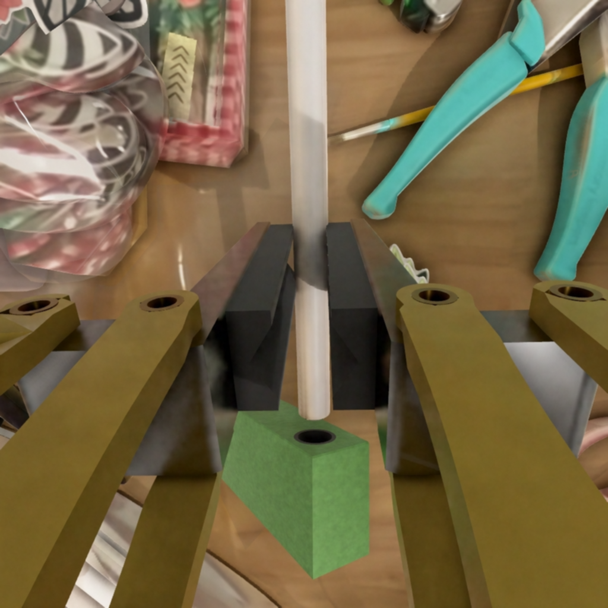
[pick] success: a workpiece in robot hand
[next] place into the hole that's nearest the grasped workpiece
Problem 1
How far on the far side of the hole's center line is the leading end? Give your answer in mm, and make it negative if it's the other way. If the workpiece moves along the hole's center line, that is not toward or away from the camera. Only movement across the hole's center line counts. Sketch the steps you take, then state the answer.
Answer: Leading end at x=314, y=413, hole at x=314, y=436
Gap along the axis ≈ 6.8 mm
Pushed straight in, it lands at x=314, y=432
Its miss has a component of 4.0 px further from the camera
Scale that way ≈ 1.04 px/mm
Offset = 4.0 / 1.04 = 3.8 mm
Answer: 3.8

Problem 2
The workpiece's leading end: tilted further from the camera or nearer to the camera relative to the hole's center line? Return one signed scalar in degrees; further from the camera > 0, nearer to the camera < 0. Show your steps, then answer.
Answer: If it were straight, the workpiece would be seen about 73° from end-on
It's seen about 60° from end-on
Its rear end leans 73 - 60 = 13° nearer to the camera, so its leading end points further from the camera
Answer: 13
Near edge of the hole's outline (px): x=314, y=443
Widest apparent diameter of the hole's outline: 34 px
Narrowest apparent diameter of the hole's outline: 13 px
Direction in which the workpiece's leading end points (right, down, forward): [0.03, 0.97, 0.26]
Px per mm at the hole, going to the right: 2.9
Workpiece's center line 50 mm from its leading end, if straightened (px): x=313, y=270
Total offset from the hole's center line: 3.9 mm
